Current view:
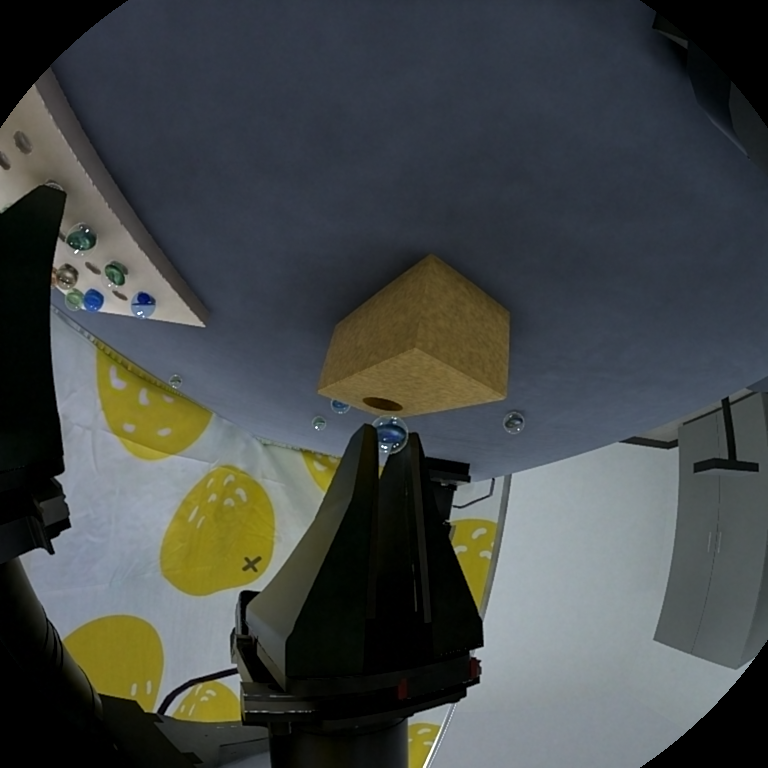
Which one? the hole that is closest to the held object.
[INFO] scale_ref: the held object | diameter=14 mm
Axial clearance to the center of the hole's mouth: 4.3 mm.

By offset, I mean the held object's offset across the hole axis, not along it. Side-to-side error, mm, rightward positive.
3 mm

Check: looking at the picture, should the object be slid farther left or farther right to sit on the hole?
Farther left

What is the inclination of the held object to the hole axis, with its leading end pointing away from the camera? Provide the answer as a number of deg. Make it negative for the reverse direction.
23.6

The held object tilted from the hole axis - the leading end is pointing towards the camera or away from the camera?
Away

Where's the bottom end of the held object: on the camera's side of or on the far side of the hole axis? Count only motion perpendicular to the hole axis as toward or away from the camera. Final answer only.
Far side

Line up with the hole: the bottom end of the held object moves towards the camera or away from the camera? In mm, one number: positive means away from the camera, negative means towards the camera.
-2

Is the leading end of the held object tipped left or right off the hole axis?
Left

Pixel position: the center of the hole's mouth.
[382, 404]

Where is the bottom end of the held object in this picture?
[388, 418]

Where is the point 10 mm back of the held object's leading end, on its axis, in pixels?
[388, 441]

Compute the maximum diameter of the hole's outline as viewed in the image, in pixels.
42

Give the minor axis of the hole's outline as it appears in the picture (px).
11

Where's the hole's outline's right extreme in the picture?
[403, 408]

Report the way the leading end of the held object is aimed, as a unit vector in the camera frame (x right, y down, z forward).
[0.00, -0.73, 0.68]

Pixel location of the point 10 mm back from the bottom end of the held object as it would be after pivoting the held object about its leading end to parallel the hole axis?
[383, 444]

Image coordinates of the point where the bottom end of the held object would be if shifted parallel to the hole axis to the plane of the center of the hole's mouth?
[390, 407]
